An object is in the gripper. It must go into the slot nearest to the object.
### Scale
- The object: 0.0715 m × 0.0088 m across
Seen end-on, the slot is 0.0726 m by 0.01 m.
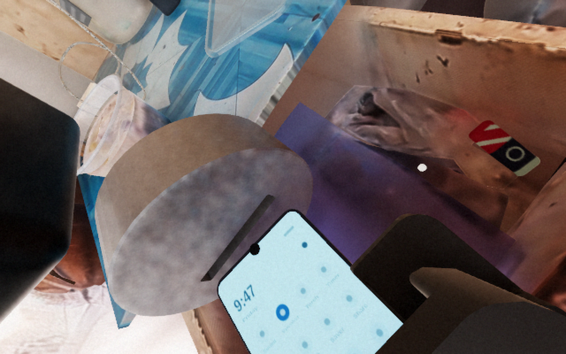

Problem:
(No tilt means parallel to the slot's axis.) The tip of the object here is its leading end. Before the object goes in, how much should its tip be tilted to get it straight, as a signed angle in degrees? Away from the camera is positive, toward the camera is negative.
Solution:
+4°

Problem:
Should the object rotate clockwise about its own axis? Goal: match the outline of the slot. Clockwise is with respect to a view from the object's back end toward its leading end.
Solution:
no

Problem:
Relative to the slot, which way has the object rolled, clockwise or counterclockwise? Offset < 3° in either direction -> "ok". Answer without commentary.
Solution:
clockwise

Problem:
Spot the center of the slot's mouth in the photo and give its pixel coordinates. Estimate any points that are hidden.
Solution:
(237, 239)

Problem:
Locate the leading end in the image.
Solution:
(254, 245)

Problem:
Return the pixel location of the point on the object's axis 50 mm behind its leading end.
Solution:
(308, 317)

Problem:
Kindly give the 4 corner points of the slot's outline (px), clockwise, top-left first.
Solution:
(267, 193), (276, 197), (211, 280), (199, 281)

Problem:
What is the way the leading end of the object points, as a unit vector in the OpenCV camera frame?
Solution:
[-0.62, -0.59, 0.51]

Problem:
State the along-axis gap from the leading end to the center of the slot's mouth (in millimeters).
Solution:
9.9 mm

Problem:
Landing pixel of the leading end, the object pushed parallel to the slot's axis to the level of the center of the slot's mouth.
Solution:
(246, 234)

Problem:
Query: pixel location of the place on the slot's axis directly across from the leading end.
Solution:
(245, 250)
